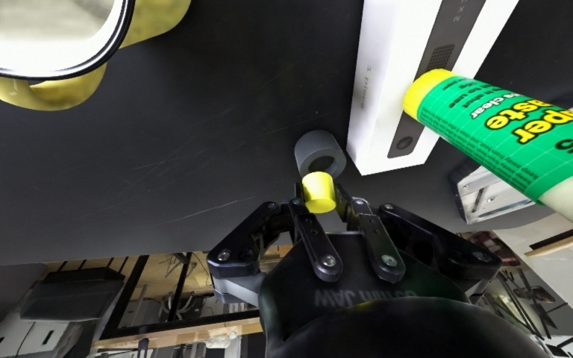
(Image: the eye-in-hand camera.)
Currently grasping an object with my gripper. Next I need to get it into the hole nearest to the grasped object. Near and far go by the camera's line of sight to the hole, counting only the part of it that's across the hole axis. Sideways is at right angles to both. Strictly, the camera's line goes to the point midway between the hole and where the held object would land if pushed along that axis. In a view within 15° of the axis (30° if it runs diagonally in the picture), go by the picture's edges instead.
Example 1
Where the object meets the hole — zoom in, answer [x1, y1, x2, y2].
[270, 140, 370, 240]
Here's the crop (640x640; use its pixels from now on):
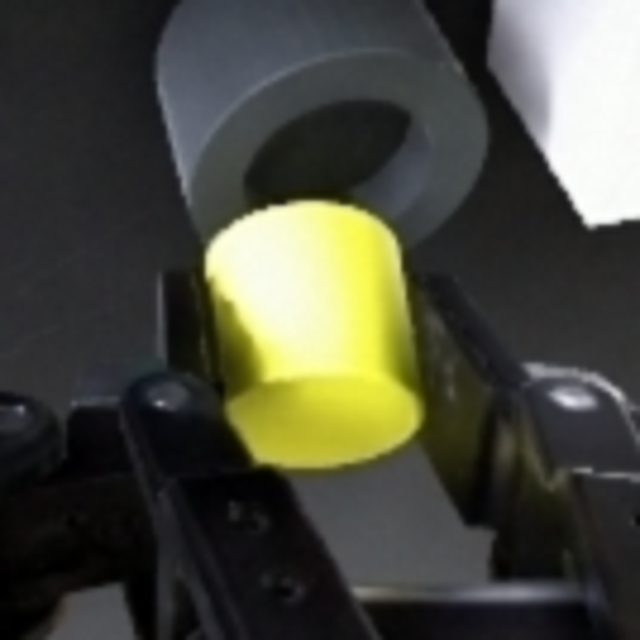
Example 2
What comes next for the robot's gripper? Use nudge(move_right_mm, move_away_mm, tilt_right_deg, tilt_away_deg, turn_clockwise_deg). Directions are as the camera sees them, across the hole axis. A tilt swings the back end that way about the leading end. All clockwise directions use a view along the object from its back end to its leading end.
nudge(10.2, -4.2, 10, -4, 0)
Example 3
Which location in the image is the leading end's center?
(300, 261)
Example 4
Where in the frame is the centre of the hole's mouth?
(338, 177)
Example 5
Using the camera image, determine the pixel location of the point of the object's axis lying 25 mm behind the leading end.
(316, 400)
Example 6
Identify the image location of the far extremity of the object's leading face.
(322, 310)
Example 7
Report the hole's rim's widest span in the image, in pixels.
199 px
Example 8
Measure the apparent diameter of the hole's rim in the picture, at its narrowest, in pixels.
136 px
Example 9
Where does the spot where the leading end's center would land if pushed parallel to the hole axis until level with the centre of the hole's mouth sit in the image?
(284, 216)
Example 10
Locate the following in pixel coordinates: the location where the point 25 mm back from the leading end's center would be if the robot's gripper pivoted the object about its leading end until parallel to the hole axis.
(343, 386)
